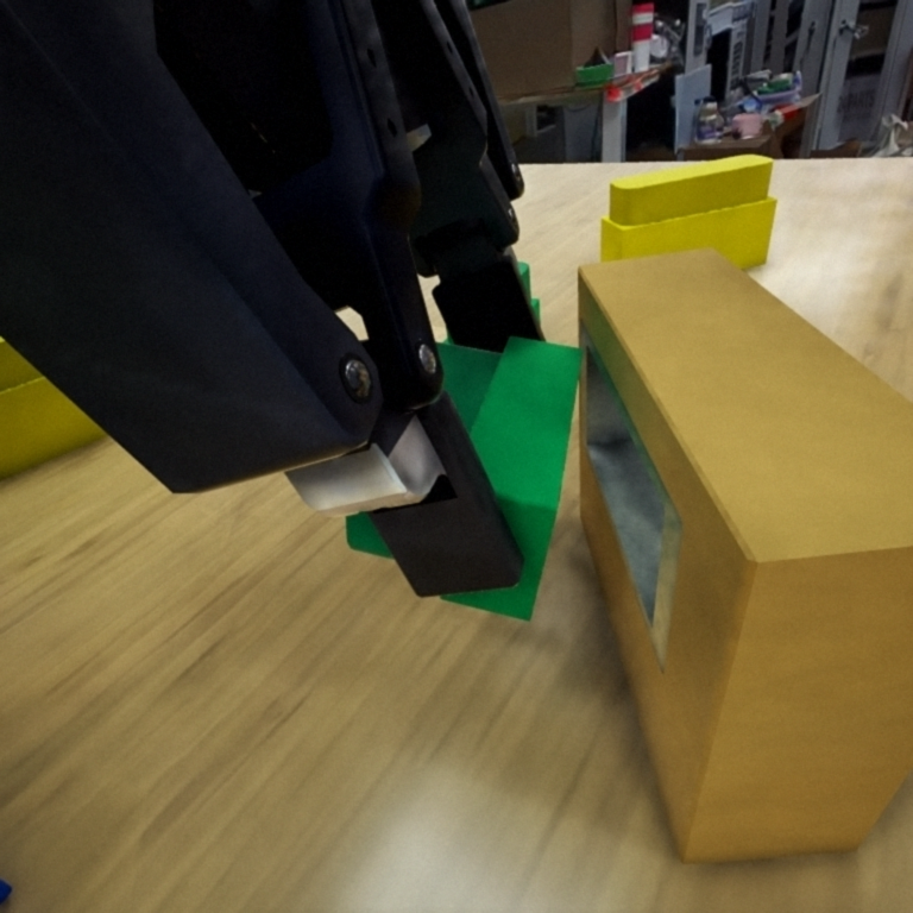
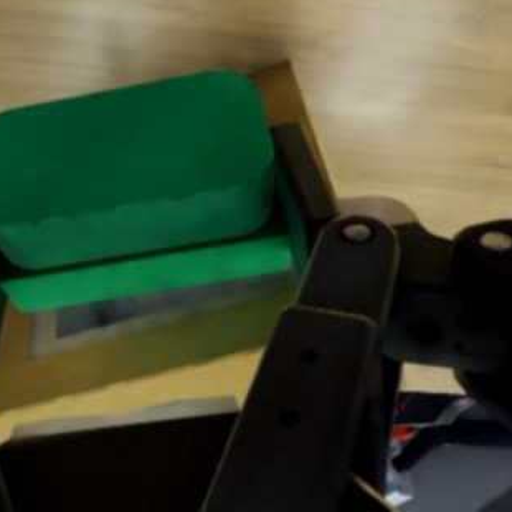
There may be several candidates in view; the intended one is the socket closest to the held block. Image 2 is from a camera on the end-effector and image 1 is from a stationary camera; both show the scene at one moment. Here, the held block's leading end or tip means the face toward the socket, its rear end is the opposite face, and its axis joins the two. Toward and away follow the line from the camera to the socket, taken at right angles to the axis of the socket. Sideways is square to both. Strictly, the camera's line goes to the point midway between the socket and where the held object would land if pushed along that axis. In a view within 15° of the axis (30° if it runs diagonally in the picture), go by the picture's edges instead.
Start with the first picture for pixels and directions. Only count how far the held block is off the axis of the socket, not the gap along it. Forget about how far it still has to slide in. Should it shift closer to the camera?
No

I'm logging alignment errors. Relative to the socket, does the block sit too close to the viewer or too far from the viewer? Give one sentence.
It sits too close to the viewer.

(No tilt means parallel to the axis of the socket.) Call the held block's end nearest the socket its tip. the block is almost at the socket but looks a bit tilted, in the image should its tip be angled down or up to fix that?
its tip should be angled up.

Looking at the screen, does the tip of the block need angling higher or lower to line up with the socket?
Higher

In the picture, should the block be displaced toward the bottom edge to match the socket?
Yes

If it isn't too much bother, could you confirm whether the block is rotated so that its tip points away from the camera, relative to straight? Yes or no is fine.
No
